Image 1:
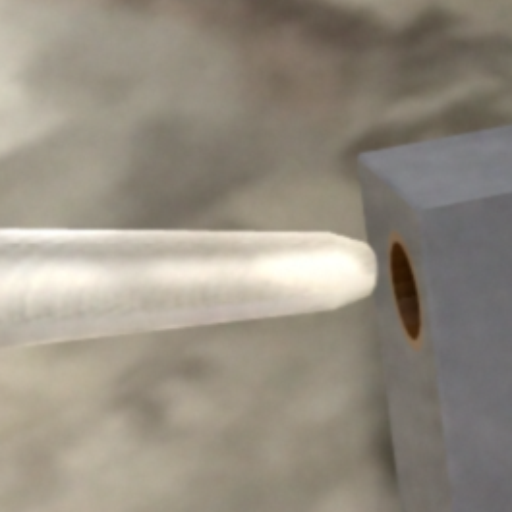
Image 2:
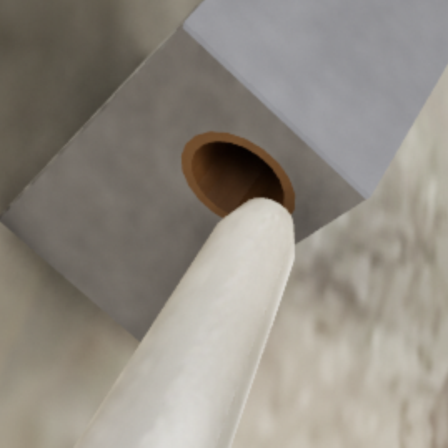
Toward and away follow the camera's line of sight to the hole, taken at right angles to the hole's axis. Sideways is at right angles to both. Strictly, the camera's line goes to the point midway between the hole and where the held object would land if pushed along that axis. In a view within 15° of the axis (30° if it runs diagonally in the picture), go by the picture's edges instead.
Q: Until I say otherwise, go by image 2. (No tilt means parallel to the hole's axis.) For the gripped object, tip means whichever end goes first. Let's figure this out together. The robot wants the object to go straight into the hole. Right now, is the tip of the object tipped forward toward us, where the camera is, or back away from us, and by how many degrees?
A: Back away from us, 9 degrees.

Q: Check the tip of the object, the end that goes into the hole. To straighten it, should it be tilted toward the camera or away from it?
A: Toward the camera

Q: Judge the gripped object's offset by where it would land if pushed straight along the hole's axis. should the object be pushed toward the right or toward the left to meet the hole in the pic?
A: toward the left

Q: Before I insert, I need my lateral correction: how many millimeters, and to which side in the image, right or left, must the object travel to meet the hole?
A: 5.2 mm, left

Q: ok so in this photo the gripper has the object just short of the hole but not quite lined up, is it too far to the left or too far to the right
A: too far to the right

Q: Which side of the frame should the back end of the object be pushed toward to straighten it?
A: Left

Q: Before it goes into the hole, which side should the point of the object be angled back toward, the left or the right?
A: It should be angled back toward the right.

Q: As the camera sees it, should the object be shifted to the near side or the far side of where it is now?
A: the far side
